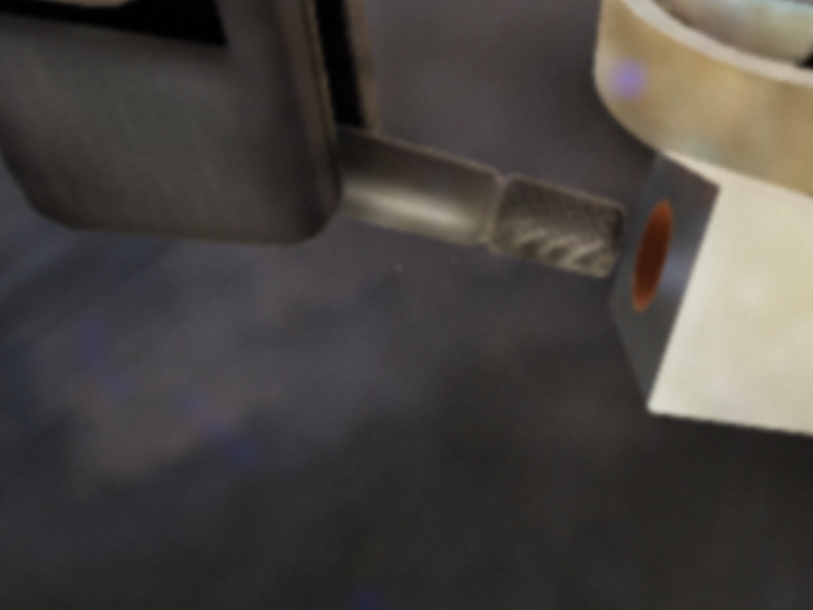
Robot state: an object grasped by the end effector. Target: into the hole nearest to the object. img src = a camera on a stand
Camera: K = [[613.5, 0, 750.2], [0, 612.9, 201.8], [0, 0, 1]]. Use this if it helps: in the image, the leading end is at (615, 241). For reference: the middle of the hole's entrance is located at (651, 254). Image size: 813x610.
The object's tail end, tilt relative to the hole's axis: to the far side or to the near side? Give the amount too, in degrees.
1° to the far side
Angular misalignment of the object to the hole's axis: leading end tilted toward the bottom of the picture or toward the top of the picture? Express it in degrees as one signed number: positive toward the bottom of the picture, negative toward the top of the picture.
1
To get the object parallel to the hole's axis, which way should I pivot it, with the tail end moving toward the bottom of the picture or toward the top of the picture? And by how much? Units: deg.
1° down
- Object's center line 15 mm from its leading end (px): (486, 208)
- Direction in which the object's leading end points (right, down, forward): [0.88, 0.28, 0.38]
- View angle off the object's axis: 79°
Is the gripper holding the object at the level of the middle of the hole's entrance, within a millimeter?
No
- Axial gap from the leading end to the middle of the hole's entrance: 5 mm
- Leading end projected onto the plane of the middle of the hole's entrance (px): (651, 250)
